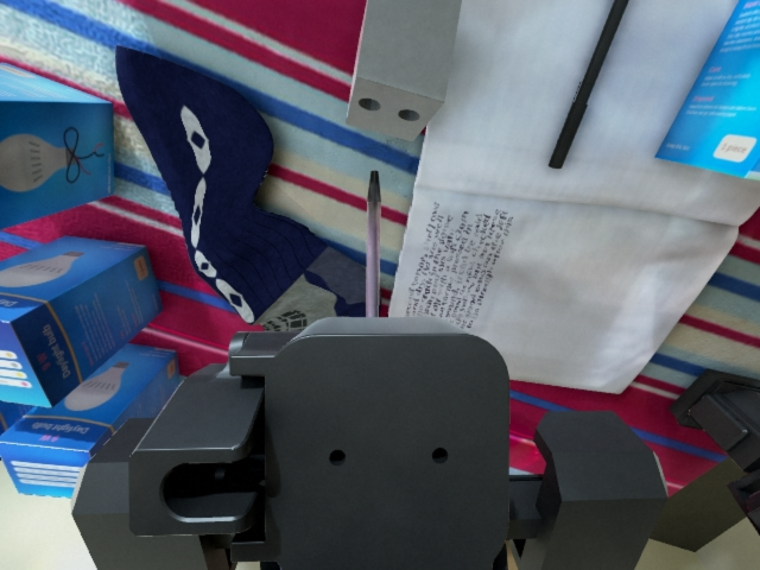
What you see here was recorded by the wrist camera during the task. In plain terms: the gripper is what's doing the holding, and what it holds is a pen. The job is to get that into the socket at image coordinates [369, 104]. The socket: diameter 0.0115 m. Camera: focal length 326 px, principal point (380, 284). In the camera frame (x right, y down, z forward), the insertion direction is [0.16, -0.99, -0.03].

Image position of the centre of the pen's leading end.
(374, 169)

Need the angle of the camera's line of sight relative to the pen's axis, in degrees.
82 degrees

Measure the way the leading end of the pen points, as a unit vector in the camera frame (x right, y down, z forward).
[0.02, -0.98, -0.20]

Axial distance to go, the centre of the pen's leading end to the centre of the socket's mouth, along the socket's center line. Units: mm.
29 mm

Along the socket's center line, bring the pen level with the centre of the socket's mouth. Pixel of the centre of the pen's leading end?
(383, 113)

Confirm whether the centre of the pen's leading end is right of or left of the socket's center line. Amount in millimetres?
Right, 8 mm

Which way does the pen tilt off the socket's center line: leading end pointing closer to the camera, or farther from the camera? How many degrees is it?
Closer, 9 degrees

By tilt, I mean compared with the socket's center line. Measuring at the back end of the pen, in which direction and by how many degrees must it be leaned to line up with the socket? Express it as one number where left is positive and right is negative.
+9°

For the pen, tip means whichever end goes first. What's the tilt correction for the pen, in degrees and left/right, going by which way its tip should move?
9° right

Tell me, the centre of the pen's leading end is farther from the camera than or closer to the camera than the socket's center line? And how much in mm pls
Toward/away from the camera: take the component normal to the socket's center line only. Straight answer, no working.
Farther, 6 mm

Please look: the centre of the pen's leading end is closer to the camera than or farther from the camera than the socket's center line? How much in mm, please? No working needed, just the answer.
Farther, 6 mm

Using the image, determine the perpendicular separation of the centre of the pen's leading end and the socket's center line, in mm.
10 mm
